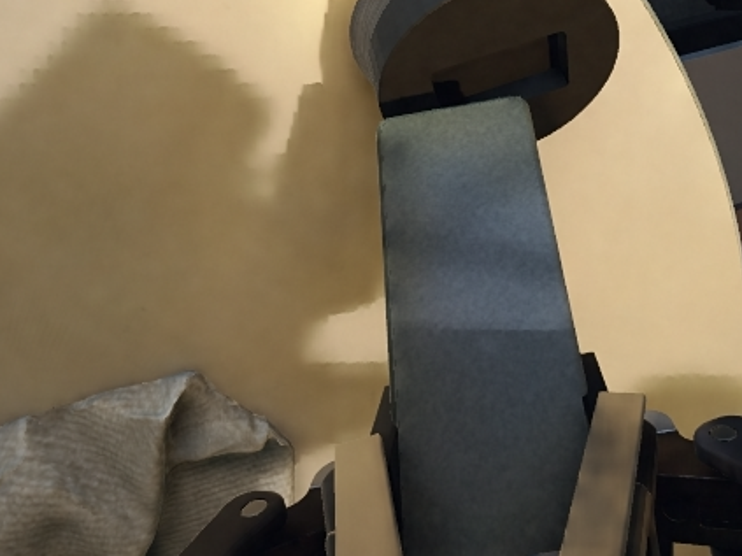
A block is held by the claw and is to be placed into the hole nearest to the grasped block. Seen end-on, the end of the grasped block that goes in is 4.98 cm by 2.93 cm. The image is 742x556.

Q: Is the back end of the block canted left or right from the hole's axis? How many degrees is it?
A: left, 10°
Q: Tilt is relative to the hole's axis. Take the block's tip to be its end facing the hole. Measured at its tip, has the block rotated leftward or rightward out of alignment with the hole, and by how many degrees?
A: Rightward, 10°
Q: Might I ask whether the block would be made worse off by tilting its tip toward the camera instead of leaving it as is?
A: Yes
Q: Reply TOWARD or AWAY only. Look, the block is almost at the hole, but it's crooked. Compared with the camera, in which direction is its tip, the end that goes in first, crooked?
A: TOWARD
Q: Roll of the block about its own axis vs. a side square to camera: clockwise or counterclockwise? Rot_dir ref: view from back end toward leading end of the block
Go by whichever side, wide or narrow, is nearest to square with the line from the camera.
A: counterclockwise
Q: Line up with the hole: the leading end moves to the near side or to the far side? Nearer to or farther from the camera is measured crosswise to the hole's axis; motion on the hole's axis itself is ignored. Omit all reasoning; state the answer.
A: far side
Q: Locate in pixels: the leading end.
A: (457, 127)
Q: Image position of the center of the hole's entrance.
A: (503, 79)
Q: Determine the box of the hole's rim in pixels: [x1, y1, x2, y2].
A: [429, 29, 569, 125]
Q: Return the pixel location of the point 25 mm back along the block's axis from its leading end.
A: (465, 192)
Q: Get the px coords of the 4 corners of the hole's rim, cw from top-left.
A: (429, 73), (565, 29), (569, 85), (445, 125)
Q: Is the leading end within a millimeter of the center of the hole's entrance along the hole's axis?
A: no
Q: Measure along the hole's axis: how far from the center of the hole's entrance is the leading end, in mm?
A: 22.4 mm
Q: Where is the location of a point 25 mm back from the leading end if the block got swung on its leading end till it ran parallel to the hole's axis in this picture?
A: (477, 185)
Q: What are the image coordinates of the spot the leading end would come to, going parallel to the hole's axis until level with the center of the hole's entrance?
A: (441, 81)
